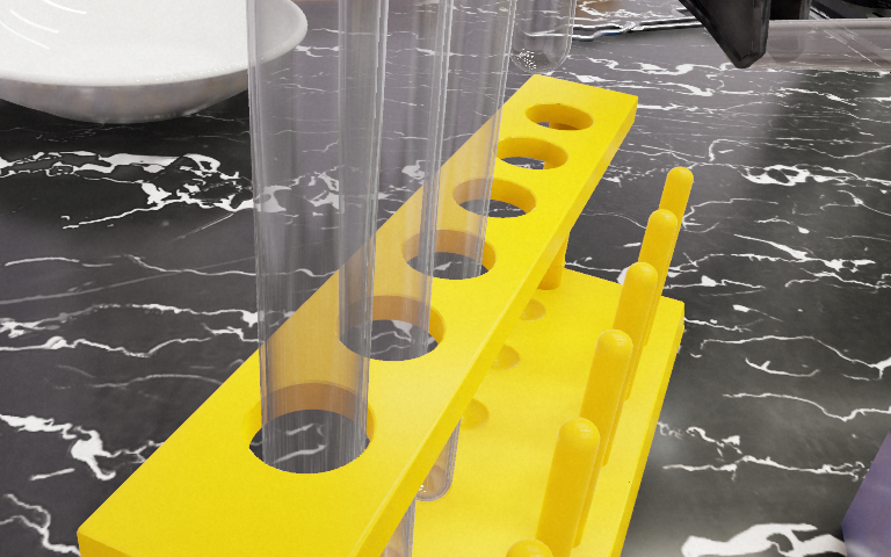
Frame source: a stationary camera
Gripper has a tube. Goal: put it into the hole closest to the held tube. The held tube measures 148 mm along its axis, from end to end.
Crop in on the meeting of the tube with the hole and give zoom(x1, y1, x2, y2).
zoom(320, 0, 680, 360)
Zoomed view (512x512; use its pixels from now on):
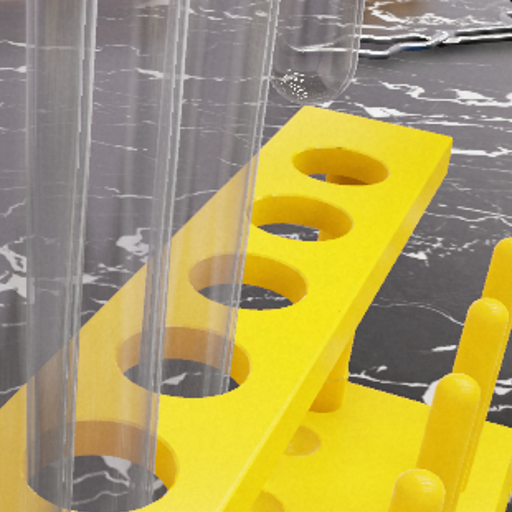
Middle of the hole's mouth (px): (247, 279)
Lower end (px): (307, 101)
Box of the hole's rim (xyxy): [188, 252, 307, 309]
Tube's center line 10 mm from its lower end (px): (312, 44)
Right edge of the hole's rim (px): (307, 287)
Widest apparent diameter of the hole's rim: 119 px
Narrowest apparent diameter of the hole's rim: 55 px
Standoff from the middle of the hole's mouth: 35 mm
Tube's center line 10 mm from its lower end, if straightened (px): (316, 42)
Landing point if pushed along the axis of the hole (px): (279, 282)
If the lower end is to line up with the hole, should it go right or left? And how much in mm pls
Left, 6 mm
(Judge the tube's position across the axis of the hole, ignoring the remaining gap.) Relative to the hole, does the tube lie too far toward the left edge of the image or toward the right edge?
It lies too far toward the right edge.
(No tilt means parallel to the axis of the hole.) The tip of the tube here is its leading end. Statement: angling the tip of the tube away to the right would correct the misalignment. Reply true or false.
false
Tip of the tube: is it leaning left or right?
Right.
